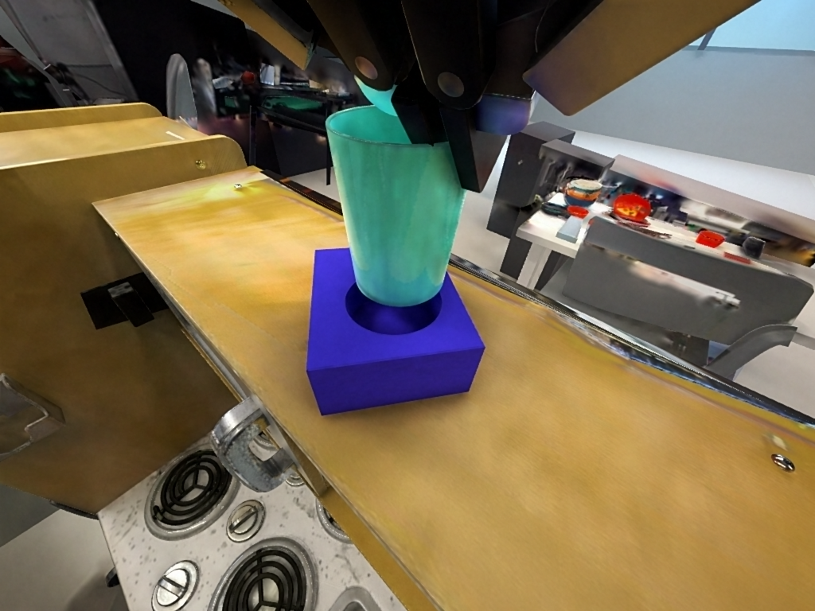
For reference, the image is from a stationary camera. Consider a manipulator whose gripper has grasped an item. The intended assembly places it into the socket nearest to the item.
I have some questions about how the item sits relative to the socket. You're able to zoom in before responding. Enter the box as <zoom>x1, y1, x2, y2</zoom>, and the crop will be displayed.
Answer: <zoom>190, 90, 550, 450</zoom>
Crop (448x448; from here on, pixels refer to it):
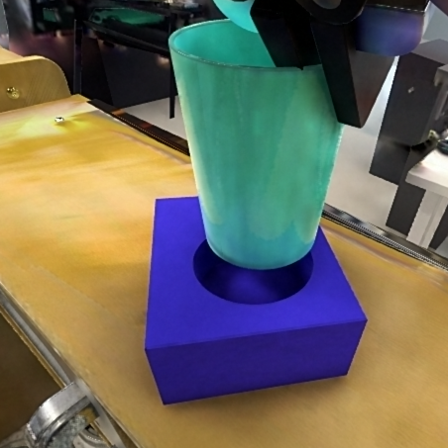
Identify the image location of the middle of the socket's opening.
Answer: [253, 259]
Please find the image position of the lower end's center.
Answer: [261, 233]
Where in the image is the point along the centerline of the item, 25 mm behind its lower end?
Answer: [262, 175]
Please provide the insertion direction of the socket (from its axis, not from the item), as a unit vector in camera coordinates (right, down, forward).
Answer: [-0.05, 0.73, 0.68]
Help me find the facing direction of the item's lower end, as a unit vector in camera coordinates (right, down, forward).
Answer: [-0.03, 0.71, 0.71]
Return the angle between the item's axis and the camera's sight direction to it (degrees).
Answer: 50.7 deg
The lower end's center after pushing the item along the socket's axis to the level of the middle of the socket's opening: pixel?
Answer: [260, 248]
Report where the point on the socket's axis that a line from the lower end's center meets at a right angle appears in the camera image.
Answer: [254, 243]
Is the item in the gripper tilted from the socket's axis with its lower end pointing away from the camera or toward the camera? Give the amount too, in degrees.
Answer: Away, 2.0 deg
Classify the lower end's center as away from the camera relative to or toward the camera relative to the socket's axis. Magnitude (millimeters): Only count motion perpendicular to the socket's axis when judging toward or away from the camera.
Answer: Away, 6.5 mm
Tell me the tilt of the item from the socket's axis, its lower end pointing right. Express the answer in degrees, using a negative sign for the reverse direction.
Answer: 1.0
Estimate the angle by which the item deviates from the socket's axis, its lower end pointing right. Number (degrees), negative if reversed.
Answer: 1.0
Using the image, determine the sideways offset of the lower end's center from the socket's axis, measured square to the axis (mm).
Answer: 7.0 mm
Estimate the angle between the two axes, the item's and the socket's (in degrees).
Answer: 2.3 deg
